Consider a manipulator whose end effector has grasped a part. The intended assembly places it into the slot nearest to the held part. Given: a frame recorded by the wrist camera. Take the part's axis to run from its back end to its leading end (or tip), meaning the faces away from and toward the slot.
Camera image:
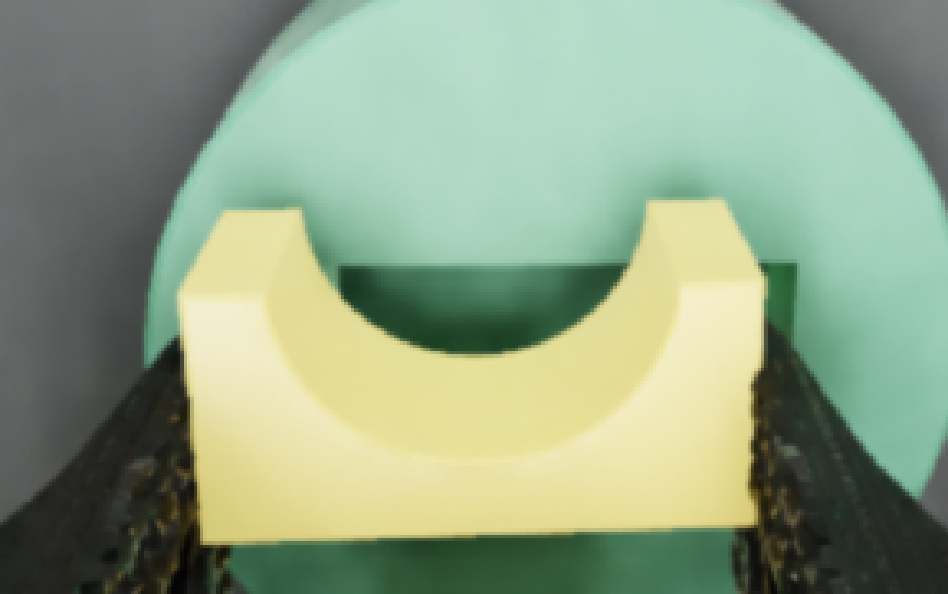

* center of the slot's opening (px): (562,370)
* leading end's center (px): (478,312)
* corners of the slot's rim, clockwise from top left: (325,265), (798,262), (782,468), (332,475)
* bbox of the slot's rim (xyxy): [325, 262, 798, 475]
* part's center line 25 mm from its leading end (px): (477,402)
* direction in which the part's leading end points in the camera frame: [-0.05, -0.30, 0.95]

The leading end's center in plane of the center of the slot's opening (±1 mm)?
no
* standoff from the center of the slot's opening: 8.9 mm
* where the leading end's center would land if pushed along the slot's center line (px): (477,285)

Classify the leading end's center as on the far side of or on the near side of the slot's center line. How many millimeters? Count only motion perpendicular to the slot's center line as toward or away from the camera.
near side, 12.9 mm

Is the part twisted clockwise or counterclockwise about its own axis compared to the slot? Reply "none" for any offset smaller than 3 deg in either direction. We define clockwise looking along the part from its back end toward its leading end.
none

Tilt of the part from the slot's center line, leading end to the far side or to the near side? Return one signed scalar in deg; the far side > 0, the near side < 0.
1.1

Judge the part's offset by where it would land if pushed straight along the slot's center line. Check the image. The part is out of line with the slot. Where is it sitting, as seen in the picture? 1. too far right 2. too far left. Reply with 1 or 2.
2

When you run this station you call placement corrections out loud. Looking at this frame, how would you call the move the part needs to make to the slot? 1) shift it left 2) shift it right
2
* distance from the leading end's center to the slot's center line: 16.1 mm
